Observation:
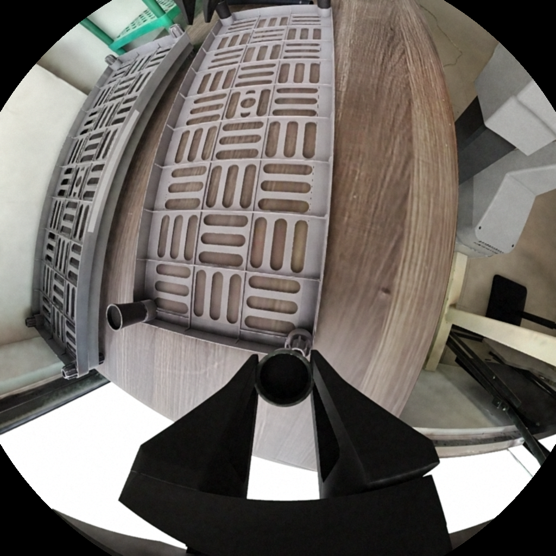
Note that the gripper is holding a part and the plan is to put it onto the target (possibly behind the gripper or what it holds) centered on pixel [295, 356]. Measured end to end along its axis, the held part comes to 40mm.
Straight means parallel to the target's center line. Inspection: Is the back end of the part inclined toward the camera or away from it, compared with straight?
The back end is inclined 16° toward the camera.

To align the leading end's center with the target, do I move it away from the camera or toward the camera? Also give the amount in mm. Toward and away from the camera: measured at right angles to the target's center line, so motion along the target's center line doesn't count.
Away, 6 mm

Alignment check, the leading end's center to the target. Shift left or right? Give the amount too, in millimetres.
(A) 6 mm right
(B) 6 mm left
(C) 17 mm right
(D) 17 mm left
A

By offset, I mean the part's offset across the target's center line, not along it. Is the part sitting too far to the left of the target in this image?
Yes

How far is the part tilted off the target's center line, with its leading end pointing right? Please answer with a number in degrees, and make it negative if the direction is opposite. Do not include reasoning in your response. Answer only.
-4
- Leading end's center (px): (284, 365)
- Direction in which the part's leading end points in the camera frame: [0.03, 0.22, 0.97]
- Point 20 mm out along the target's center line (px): (293, 366)
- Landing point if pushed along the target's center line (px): (290, 347)
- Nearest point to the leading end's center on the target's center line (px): (290, 375)
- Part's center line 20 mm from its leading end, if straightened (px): (279, 379)
